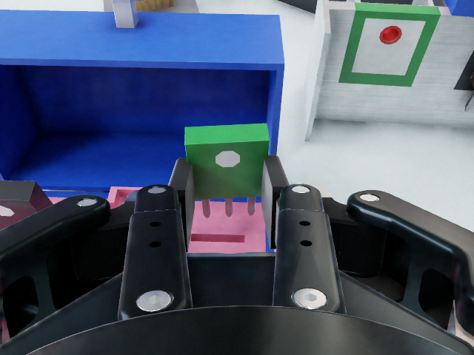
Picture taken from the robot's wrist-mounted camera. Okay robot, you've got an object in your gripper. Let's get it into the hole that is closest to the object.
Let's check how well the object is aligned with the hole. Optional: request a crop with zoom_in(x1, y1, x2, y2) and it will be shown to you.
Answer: zoom_in(150, 100, 320, 270)
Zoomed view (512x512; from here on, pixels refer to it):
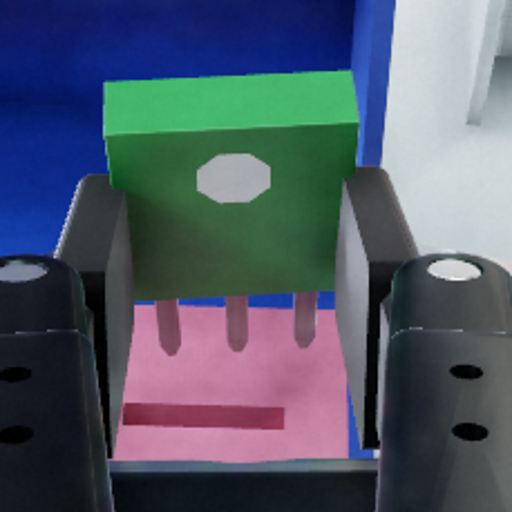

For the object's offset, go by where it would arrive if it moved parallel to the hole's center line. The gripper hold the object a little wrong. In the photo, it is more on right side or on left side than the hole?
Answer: Right side

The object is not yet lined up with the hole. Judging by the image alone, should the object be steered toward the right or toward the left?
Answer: Toward the left

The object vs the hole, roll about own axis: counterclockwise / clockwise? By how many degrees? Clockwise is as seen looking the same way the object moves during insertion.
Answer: Counterclockwise, 5.6 degrees

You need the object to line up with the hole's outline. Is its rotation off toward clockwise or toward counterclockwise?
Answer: It's off toward counterclockwise.

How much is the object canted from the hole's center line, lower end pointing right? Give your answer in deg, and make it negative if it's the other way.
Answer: 0.2

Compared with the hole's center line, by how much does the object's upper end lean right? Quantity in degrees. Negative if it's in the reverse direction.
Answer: -0.2

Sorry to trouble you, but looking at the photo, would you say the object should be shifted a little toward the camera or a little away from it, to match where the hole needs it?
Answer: toward

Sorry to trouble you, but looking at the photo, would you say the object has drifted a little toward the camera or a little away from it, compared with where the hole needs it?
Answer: away

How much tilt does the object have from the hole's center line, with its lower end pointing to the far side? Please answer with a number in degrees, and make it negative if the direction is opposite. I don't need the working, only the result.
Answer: -0.3

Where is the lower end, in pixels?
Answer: [237, 349]

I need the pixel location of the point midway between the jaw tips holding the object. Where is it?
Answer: [234, 238]

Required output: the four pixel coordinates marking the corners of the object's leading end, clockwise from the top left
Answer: [166, 348], [308, 340], [309, 350], [166, 358]

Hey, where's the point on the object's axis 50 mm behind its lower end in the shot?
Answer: [231, 124]

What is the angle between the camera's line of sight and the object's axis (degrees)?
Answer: 33.2 degrees

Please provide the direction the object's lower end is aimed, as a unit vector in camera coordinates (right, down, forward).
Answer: [0.00, 0.62, 0.78]

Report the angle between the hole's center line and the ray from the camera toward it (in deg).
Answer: 30.0 degrees

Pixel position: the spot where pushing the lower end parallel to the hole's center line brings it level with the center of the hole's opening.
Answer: [238, 377]

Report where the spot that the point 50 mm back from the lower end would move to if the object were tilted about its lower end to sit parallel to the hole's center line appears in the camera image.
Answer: [232, 125]
